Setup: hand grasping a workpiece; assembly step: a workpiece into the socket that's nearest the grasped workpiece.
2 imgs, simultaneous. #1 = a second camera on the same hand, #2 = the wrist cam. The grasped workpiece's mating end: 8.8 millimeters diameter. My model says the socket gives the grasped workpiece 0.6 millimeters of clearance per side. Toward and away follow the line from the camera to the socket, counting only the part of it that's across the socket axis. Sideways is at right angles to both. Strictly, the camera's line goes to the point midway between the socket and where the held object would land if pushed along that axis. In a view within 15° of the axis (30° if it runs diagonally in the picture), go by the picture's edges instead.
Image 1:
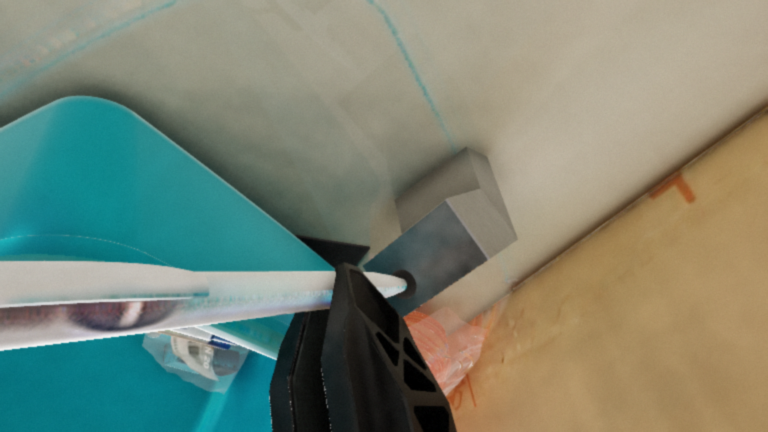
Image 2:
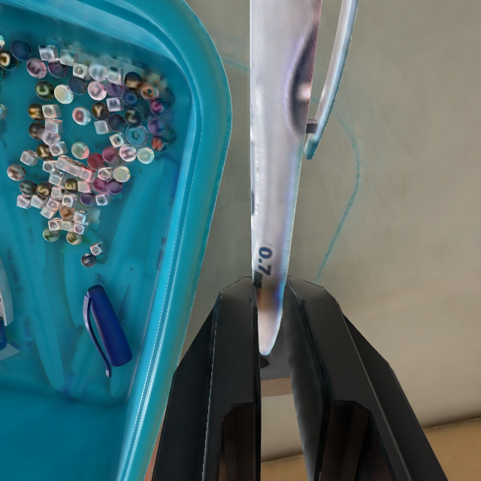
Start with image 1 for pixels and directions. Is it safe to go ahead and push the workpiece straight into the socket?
No. Swing the workpiece's rear end 13° toward the bottom of the picture, pivoting on its leading end. Move the workpiece 2.3 mm to the far side. Then guide it straight in.
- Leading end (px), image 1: (402, 284)
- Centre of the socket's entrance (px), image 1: (402, 284)
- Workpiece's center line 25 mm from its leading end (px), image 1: (354, 287)
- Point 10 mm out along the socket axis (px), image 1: (388, 292)
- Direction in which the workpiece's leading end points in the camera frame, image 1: [0.57, 0.08, 0.82]
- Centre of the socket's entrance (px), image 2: (258, 354)
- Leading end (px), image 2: (265, 351)
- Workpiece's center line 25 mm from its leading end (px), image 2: (267, 309)
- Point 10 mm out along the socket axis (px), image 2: (258, 346)
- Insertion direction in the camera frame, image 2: [0.04, 0.56, 0.83]
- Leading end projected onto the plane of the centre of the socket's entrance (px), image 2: (264, 354)
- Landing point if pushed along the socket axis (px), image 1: (408, 281)

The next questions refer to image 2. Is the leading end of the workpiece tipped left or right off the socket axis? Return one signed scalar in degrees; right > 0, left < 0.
0
